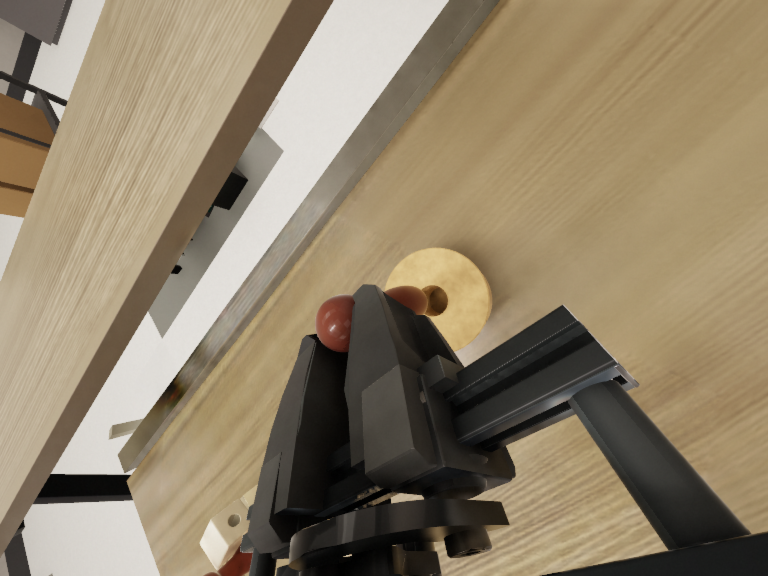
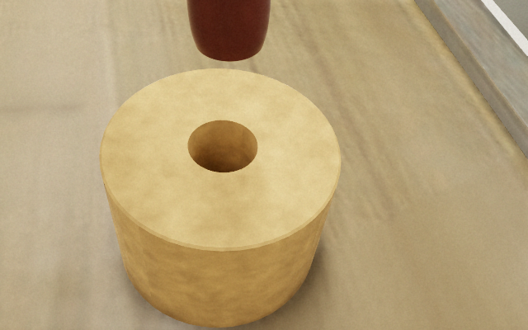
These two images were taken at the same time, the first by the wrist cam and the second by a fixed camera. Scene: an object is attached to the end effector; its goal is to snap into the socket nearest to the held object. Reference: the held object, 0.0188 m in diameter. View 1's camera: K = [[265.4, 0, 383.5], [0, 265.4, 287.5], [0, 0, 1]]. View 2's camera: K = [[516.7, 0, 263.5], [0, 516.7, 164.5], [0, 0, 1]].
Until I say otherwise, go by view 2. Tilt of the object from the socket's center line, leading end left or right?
right
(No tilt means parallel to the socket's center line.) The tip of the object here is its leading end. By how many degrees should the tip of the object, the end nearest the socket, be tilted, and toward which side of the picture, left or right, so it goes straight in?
3° to the left
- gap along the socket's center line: 35.0 mm
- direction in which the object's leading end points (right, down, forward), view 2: [-0.04, 0.70, 0.72]
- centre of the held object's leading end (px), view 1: [413, 302]
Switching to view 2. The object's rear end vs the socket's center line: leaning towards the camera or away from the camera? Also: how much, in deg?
away, 5°
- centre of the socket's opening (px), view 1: [432, 300]
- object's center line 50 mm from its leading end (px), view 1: [365, 316]
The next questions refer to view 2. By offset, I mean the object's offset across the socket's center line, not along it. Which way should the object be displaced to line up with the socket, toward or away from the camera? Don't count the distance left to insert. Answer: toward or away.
toward
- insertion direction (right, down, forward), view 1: [0.41, 0.03, 0.91]
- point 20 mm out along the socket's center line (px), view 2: [225, 94]
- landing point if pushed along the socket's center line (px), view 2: [225, 141]
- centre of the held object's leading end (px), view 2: [229, 43]
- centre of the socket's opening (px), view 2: [222, 145]
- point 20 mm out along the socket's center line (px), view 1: [423, 301]
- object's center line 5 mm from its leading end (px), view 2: [229, 24]
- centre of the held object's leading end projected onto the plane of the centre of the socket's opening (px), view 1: [429, 301]
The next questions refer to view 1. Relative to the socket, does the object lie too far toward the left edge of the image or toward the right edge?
It lies too far toward the left edge.
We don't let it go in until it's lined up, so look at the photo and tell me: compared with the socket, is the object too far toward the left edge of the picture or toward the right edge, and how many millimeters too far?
Toward the left edge, 1.7 mm
